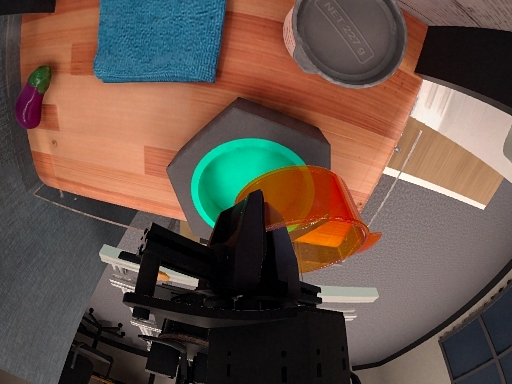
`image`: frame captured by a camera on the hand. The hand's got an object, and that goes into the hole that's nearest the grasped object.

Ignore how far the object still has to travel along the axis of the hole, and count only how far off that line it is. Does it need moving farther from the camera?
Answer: Yes.
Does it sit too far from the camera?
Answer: No.
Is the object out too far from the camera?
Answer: No
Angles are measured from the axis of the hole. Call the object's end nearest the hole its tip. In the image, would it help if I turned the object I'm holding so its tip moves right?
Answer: Yes
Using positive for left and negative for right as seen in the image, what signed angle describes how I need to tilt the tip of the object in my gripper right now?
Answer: -4°
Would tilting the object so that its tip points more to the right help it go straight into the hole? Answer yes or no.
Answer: yes
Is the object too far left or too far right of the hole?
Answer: right
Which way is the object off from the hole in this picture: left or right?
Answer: right
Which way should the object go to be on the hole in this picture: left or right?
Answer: left
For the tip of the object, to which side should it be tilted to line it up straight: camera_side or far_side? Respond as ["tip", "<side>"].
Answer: ["tip", "far_side"]
